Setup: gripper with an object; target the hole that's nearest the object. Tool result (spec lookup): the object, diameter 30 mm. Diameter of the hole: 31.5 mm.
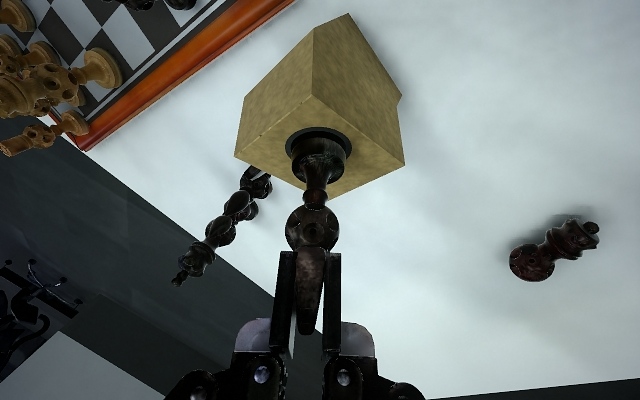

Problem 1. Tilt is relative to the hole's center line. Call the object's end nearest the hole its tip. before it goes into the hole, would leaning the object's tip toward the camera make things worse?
no

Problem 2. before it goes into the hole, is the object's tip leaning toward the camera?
no

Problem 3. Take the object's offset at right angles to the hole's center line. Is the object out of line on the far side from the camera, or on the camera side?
On the camera side, 1.5 mm.

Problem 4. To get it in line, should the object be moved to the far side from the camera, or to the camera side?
To the far side from the camera, 1.5 mm.
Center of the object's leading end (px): (318, 156)
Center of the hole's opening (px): (318, 149)
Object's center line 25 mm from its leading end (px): (316, 192)
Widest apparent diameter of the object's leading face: 54 px
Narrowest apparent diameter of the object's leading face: 38 px
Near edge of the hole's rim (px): (318, 130)
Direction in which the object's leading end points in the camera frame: [0.03, -0.80, 0.59]
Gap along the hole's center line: 6.2 mm
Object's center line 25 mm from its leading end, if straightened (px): (317, 196)
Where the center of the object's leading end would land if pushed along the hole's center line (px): (318, 147)
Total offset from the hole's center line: 1.5 mm
